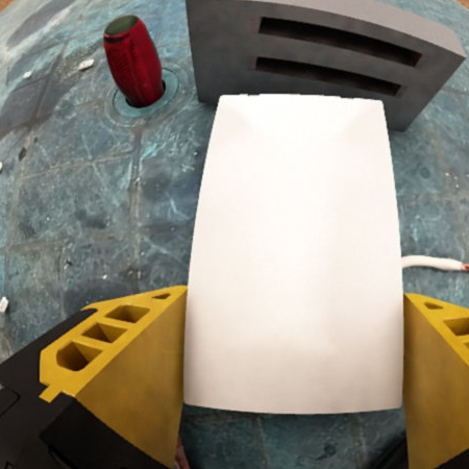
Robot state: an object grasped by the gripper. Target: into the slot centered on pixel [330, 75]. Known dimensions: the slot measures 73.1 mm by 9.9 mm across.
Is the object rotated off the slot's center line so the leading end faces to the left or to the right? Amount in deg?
left, 1.3°

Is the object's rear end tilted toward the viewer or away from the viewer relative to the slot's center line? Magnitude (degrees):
toward, 1.3°

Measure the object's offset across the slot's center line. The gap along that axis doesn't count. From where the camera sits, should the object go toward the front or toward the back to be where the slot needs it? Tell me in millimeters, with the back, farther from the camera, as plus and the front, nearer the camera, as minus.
+2 mm

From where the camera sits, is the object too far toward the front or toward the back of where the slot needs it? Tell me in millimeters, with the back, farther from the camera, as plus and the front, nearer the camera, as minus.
-2 mm

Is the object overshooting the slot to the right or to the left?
left

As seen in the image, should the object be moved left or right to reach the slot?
Right

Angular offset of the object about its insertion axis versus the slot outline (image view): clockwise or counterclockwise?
counterclockwise

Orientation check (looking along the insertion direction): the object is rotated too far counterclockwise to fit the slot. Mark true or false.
True
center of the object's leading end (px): (300, 99)
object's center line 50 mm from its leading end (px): (297, 201)
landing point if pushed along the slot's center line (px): (302, 71)
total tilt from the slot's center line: 1.9°
